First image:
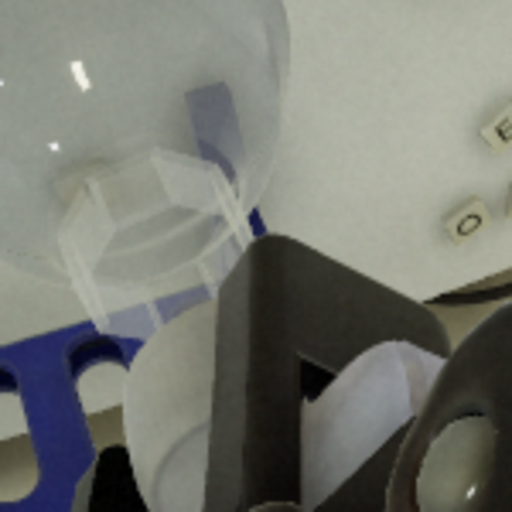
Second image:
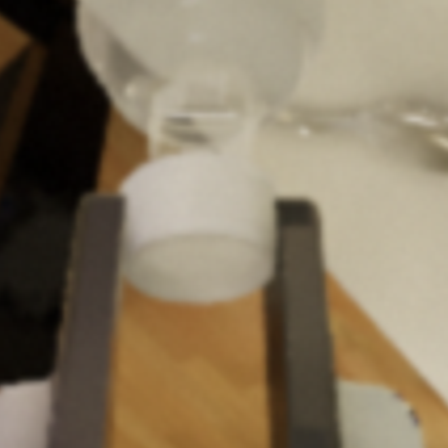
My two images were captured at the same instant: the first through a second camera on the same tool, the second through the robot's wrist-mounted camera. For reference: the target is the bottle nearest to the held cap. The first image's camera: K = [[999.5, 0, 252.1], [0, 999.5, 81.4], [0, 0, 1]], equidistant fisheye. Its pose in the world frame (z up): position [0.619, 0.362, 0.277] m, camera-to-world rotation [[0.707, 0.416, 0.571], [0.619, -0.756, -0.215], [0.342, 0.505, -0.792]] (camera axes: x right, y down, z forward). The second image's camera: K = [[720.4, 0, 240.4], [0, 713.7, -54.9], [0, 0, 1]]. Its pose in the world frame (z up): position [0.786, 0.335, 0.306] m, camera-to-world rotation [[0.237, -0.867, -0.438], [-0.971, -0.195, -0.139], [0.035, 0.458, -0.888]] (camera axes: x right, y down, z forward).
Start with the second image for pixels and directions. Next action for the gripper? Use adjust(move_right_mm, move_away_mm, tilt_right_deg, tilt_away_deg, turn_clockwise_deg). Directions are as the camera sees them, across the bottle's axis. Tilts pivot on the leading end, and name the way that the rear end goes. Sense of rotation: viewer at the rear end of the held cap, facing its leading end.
adjust(0.1, 4.4, 0, -13, 0)
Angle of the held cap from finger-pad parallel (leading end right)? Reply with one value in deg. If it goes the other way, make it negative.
0
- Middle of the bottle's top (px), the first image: (169, 273)
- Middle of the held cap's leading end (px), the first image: (256, 393)
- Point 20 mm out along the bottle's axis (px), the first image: (226, 400)
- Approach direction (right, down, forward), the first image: [-0.34, -0.51, 0.79]
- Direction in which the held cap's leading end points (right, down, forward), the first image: [-0.15, -0.44, 0.89]
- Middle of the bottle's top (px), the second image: (202, 142)
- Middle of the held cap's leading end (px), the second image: (200, 197)
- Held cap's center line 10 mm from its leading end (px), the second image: (199, 252)
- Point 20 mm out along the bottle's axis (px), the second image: (200, 221)
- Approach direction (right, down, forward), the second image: [-0.03, -0.46, 0.89]
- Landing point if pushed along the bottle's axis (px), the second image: (201, 125)
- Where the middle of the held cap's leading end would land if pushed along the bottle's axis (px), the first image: (202, 278)
